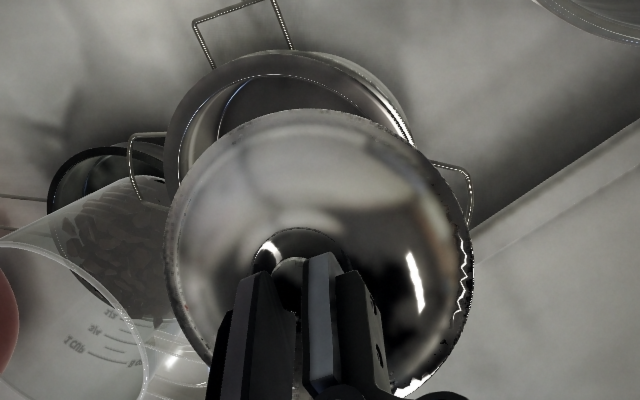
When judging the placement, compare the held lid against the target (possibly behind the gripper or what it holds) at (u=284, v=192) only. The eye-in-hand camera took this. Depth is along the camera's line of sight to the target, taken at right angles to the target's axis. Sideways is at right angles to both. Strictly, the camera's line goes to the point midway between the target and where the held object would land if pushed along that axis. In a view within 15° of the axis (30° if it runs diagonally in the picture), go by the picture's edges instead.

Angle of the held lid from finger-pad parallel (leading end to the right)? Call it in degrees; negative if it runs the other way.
0

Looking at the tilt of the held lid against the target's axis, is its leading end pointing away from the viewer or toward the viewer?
Away

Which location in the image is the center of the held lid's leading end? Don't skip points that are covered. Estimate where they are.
(309, 269)

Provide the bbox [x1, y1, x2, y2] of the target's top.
[162, 55, 421, 303]

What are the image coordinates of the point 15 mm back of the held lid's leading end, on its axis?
(297, 285)

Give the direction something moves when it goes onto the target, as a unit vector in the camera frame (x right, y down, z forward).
[0.25, -0.42, 0.87]

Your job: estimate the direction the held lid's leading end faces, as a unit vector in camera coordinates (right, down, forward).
[0.19, -0.14, 0.97]

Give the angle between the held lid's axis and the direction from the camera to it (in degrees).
20°

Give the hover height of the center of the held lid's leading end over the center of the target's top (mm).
38.0 mm

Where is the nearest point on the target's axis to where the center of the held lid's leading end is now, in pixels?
(244, 244)

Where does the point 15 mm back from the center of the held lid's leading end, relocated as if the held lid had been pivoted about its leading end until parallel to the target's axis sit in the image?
(294, 299)

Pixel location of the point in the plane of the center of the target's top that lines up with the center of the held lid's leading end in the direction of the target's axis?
(337, 212)

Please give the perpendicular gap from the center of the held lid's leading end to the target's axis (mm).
21.0 mm
